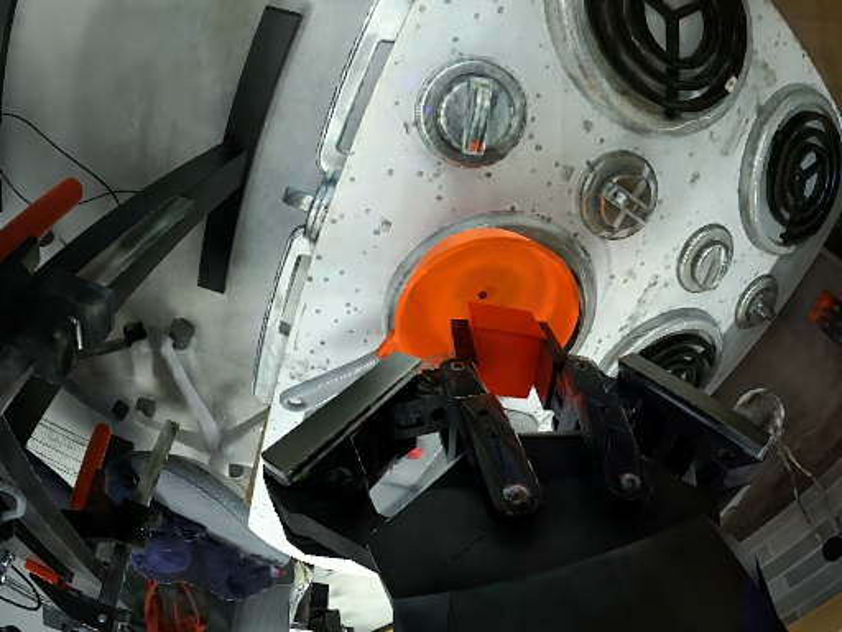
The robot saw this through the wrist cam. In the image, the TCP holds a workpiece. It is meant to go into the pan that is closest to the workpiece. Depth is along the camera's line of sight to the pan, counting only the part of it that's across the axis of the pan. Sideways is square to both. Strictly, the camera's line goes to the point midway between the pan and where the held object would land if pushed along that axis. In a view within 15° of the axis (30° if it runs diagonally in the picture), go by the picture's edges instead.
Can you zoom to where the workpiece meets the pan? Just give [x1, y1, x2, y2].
[350, 150, 660, 460]
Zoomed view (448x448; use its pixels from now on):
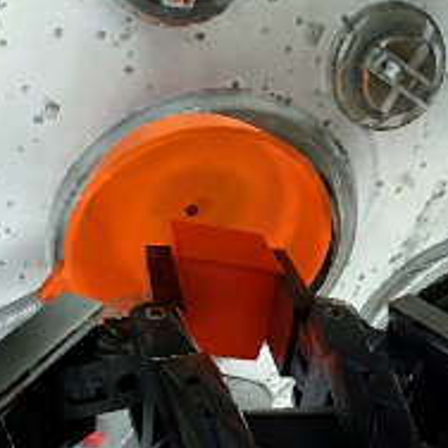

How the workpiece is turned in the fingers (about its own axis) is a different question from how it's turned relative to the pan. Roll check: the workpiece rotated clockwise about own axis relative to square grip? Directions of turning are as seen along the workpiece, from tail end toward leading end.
yes

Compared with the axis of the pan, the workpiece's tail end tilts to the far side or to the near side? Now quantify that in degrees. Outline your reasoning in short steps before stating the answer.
If it were straight, the workpiece would be seen about 41° from end-on
It's seen about 27° from end-on
Its tail end leans 41 - 27 = 14° to the near side, so its leading end points to the far side
=> near side, 14°

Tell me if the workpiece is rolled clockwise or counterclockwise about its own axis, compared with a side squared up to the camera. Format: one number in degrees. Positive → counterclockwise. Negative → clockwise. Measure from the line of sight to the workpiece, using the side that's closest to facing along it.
-30

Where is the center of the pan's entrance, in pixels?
[202, 252]

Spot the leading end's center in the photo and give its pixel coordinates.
[206, 267]

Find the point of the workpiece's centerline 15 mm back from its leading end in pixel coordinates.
[214, 289]

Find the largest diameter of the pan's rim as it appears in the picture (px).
257 px

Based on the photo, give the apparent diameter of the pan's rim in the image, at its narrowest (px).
202 px

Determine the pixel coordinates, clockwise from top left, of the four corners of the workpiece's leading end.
[169, 217], [263, 232], [239, 313], [151, 301]

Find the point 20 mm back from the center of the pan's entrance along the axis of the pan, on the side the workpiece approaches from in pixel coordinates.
[216, 292]

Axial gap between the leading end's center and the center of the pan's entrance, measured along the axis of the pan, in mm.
7.8 mm

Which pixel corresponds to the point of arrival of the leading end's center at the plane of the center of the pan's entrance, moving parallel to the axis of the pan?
[201, 253]

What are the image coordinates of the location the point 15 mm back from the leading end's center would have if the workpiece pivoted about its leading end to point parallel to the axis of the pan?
[217, 298]
